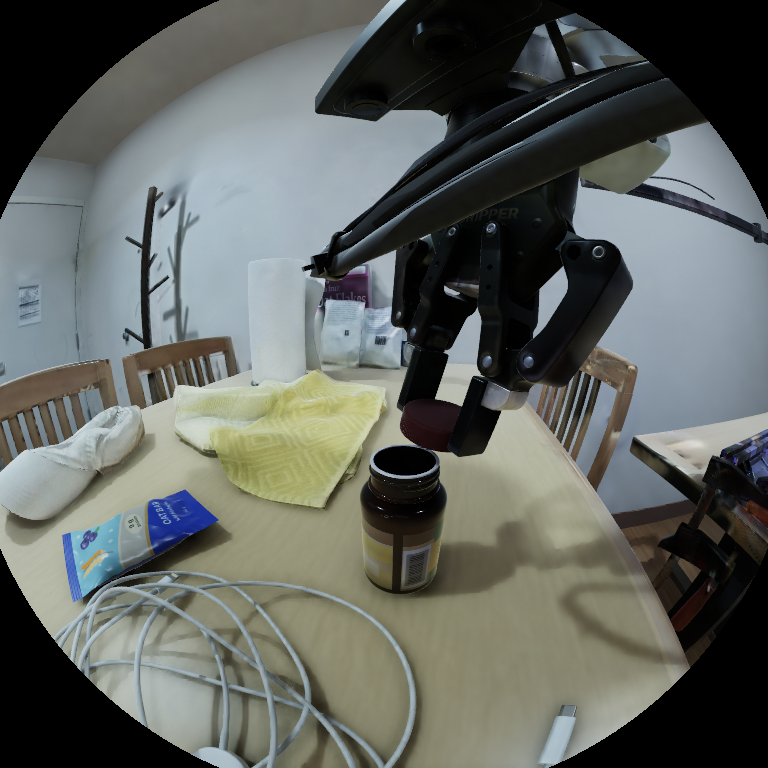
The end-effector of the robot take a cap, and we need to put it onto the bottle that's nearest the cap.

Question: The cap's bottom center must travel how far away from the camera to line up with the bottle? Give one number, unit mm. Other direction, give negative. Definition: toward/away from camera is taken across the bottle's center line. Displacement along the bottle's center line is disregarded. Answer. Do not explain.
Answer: -14.7

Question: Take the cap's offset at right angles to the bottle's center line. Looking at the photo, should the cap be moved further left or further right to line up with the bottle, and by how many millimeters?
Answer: Further left, 16.2 mm

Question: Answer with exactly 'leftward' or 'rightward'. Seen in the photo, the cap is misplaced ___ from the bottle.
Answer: rightward

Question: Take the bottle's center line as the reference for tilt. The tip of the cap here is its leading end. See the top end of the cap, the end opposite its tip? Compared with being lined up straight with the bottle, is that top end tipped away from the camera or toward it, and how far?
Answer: Toward the camera, 4.4 degrees.

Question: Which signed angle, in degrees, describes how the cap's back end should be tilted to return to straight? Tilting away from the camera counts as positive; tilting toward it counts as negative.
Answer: +4.4°

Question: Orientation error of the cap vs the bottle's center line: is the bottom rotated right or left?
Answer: Left
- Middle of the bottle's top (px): (404, 459)
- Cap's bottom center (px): (437, 431)
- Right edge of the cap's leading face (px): (474, 437)
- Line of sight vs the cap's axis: 63.2°
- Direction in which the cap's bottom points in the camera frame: [-0.13, 0.93, 0.33]
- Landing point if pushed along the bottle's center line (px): (436, 447)
